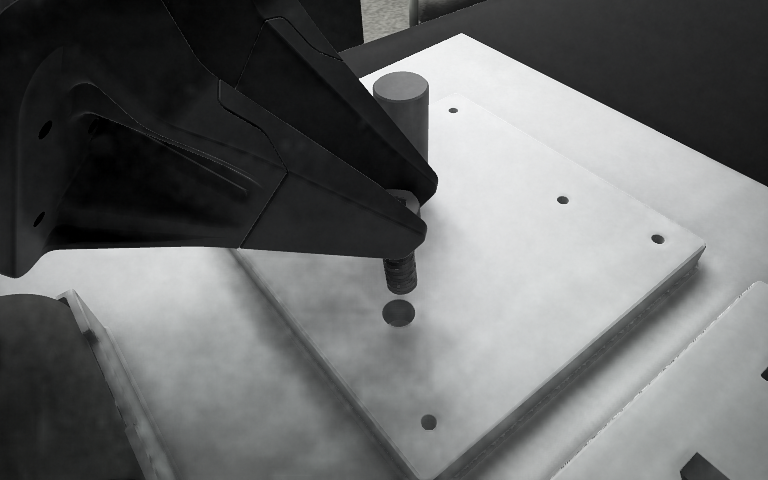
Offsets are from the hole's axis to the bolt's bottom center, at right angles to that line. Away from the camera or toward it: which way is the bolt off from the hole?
away
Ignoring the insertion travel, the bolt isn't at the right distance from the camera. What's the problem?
It's too far from the camera.
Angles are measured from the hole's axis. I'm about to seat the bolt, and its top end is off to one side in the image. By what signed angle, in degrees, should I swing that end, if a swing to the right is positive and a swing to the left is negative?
3°
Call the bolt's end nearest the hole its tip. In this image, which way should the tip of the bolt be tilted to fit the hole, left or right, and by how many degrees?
Left, 3 degrees
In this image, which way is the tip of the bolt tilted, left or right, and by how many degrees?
Right, 3 degrees
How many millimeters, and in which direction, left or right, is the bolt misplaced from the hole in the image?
1.4 mm, right
